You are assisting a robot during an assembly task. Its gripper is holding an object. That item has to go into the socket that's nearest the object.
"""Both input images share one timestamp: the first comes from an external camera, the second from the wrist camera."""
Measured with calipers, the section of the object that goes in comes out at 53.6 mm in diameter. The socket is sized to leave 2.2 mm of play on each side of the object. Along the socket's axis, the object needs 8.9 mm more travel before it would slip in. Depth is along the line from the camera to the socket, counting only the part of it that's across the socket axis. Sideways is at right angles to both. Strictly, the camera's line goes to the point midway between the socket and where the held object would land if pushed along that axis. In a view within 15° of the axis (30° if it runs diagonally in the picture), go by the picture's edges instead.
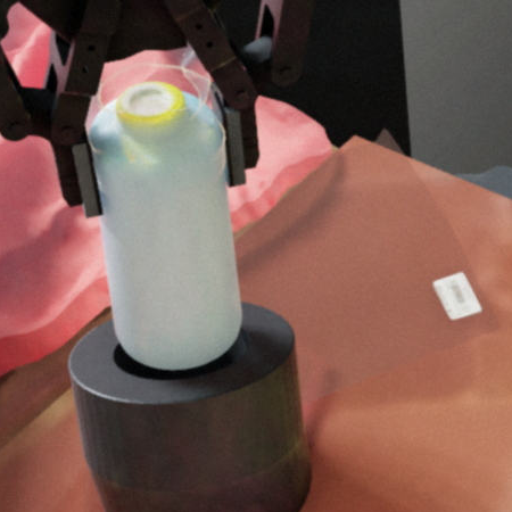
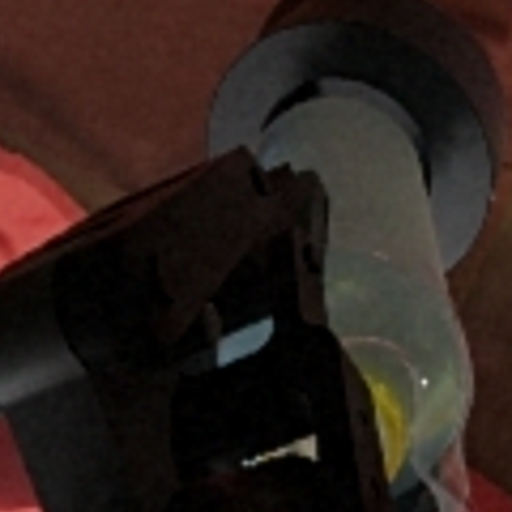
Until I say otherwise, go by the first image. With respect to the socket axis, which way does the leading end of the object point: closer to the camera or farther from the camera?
Farther
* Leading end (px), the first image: [179, 328]
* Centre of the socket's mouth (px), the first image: [181, 347]
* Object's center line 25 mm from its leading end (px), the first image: [173, 285]
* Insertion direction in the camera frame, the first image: [0.08, 0.89, 0.44]
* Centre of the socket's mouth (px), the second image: [342, 164]
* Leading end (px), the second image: [333, 176]
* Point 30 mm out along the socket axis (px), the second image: [312, 210]
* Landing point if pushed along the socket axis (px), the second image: [342, 163]
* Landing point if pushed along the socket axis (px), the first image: [181, 347]
